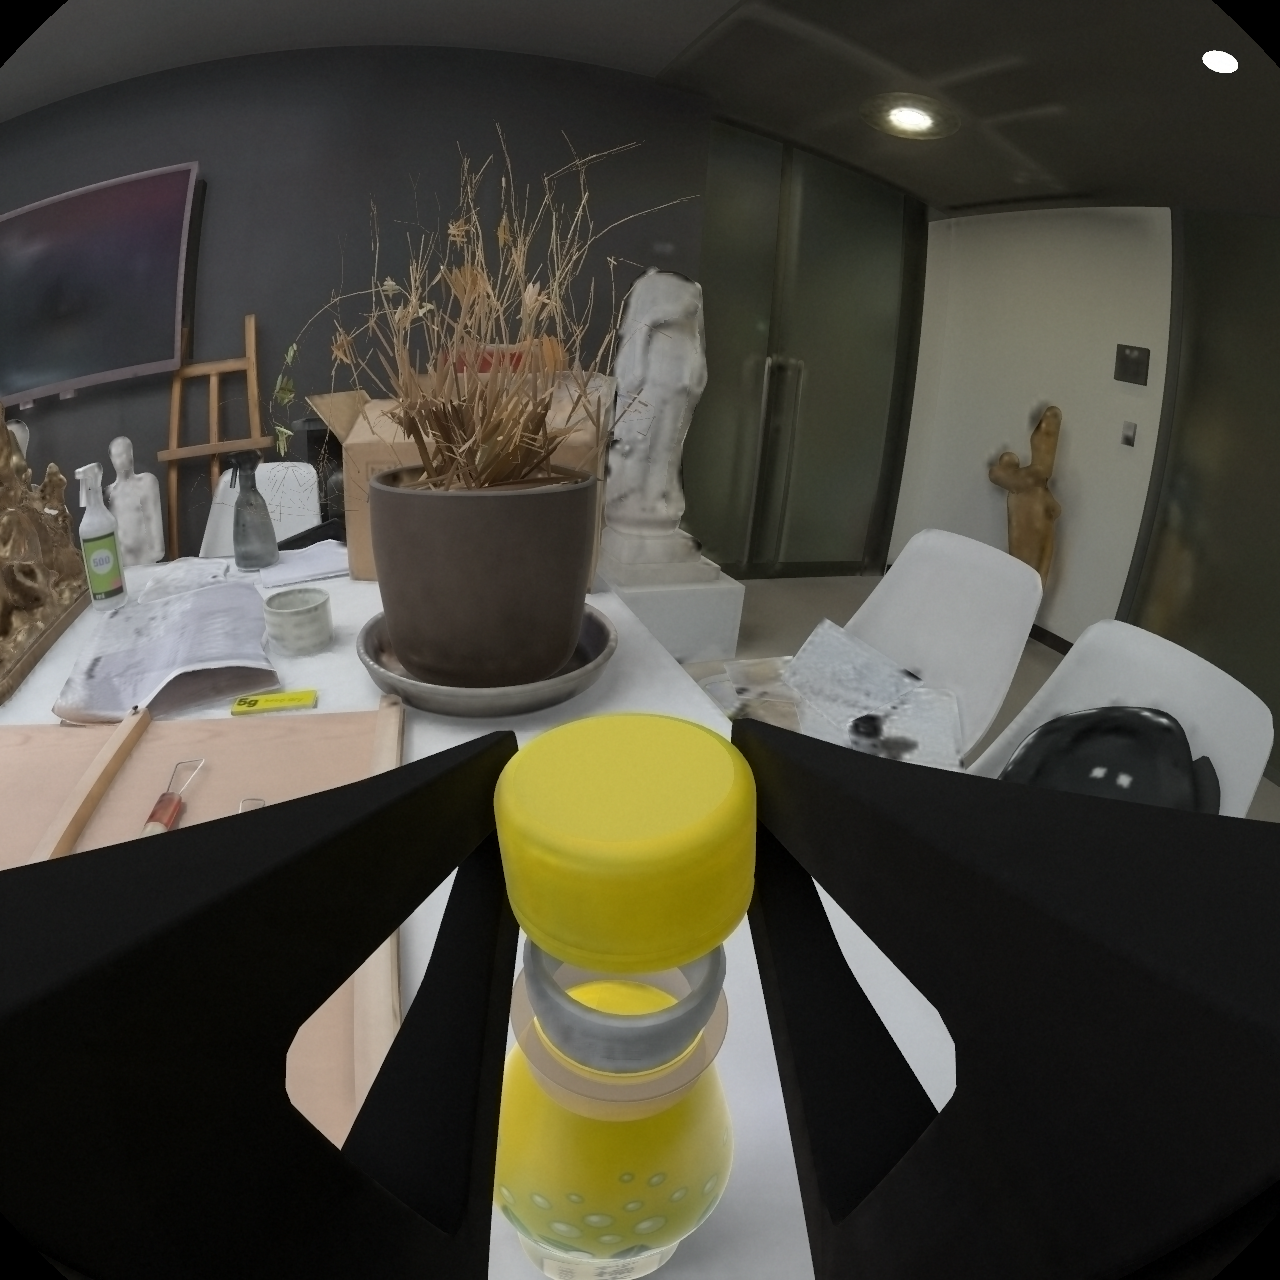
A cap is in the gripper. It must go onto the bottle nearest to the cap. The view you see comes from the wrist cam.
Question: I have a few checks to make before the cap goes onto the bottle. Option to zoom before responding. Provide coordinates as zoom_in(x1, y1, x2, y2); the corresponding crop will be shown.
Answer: zoom_in(420, 710, 820, 1110)
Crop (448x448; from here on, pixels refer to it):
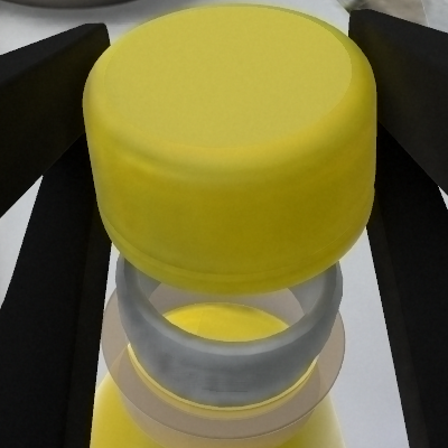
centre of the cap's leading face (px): [236, 193]
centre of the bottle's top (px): [231, 264]
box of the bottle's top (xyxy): [120, 187, 339, 357]
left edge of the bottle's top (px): [121, 250]
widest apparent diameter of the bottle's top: 220 px
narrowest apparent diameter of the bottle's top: 168 px
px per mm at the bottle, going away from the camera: 6.6
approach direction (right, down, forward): [-0.08, 0.91, 0.40]
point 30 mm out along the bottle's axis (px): [252, 60]
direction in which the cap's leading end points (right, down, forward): [0.04, 0.93, 0.37]
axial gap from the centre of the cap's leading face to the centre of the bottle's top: 0.73 cm
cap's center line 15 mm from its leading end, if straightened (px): [246, 92]
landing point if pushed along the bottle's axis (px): [232, 232]
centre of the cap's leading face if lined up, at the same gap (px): [235, 225]
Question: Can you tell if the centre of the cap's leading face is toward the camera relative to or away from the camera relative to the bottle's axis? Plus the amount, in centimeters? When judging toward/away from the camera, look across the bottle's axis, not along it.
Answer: away, 0.50 cm
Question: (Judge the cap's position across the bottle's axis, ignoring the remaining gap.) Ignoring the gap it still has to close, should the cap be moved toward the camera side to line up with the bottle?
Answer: Yes
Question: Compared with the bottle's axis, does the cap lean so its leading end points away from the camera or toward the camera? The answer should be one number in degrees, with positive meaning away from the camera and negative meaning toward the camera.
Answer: -1.3
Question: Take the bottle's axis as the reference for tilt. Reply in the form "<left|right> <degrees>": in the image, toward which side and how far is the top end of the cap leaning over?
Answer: left 6.9
